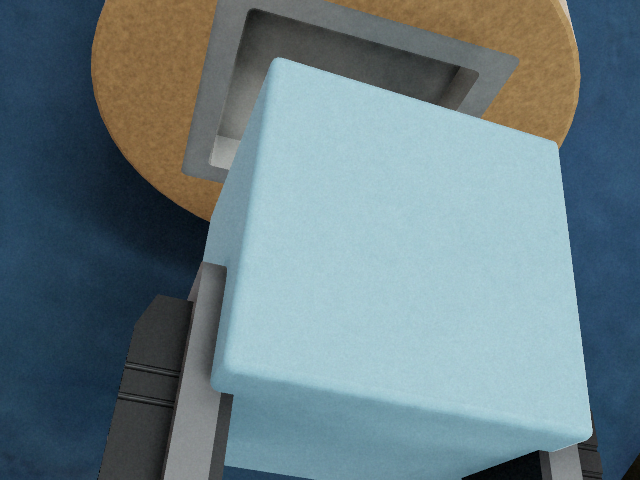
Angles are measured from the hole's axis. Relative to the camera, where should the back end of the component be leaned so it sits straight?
Toward the camera
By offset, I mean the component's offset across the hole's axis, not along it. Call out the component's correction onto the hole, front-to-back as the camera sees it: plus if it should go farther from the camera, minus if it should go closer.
+16.9 mm
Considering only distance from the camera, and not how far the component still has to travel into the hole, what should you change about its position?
Move it farther from the camera
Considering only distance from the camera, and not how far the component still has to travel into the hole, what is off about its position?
It is too close to the camera
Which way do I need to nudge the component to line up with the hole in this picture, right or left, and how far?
Left, 7.5 mm
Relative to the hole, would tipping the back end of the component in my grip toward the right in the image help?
Yes
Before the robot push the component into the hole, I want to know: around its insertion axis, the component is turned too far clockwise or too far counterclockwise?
Too far clockwise
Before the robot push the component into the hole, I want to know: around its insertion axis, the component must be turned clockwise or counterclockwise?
Counterclockwise
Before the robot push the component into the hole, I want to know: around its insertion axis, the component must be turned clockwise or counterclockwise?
Counterclockwise
